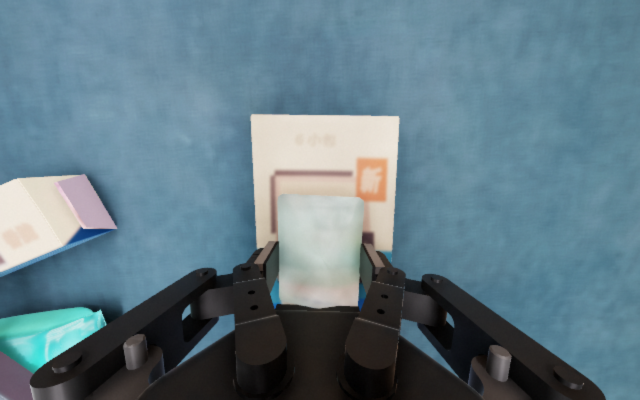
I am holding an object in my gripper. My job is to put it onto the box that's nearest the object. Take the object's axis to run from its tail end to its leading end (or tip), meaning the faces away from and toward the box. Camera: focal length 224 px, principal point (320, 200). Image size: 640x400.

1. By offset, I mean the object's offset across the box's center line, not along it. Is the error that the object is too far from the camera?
No
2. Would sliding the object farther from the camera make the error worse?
No
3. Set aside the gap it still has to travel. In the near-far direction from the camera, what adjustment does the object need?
Move it farther from the camera.
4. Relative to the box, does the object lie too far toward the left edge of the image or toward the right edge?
It lies too far toward the left edge.
